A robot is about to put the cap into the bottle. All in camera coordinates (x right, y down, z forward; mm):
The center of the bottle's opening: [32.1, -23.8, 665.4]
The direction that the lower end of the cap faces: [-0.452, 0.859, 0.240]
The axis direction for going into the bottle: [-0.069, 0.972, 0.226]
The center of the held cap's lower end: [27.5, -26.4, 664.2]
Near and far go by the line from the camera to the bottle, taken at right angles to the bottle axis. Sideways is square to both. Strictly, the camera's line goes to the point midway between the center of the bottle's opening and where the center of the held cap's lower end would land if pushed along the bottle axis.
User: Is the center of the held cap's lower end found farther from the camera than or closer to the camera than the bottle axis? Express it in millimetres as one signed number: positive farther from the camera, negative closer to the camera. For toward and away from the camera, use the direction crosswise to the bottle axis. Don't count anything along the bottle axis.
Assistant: -0.9
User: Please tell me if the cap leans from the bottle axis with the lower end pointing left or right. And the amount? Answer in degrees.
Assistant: 23° left
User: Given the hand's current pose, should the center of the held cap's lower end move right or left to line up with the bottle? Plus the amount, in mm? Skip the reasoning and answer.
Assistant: 4.7 mm right
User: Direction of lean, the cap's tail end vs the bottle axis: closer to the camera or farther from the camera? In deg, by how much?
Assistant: 1° closer
